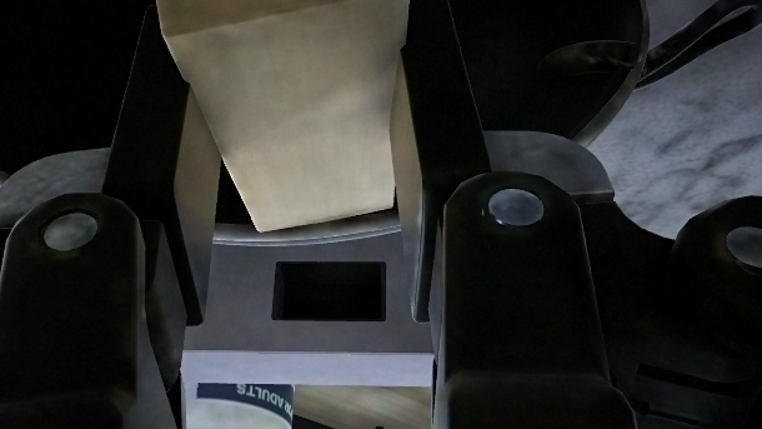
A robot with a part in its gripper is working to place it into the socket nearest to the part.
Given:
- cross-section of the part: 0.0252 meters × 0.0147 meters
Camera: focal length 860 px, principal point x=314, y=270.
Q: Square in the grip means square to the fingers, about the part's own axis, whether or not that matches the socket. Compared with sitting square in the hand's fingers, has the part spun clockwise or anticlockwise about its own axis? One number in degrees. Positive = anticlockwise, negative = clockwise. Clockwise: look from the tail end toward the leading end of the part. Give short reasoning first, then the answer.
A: Across its leading end, its midline runs from x=252, y=198 to x=385, y=171
Square in the fingers, that would run from x=251, y=189 to x=387, y=181
So it's rolled about 9° anticlockwise
Answer: 9
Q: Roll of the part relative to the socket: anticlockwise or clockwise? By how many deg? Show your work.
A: Across its leading end, its midline runs from x=252, y=198 to x=385, y=171
Matched to the socket, that would run from x=251, y=184 to x=387, y=185
So it's rolled about 13° anticlockwise
Answer: 13° anticlockwise
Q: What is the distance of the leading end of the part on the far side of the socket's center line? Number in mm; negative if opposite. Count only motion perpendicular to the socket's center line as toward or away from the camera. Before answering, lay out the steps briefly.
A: Leading end at x=318, y=185, socket at x=329, y=290
Gap along the axis ≈ 62.4 mm
Pushed straight in, it lands at x=337, y=332
Its miss has a component of 42.0 px nearer to the camera
Scale that way ≈ 3.54 px/mm
Offset = 42.0 / 3.54 = 11.9 mm
Answer: -11.9
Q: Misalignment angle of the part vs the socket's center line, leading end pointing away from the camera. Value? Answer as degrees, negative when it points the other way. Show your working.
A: If it were straight, the part would be seen about 36° from end-on
It's seen about 19° from end-on
Its tail end leans 36 - 19 = 17° nearer to the camera, so its leading end points further from the camera
Answer: 17
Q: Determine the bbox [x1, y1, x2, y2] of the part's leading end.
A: [245, 134, 394, 236]
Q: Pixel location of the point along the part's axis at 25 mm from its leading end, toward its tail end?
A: x=309, y=134
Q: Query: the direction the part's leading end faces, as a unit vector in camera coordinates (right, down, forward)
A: [0.07, 0.22, 0.97]
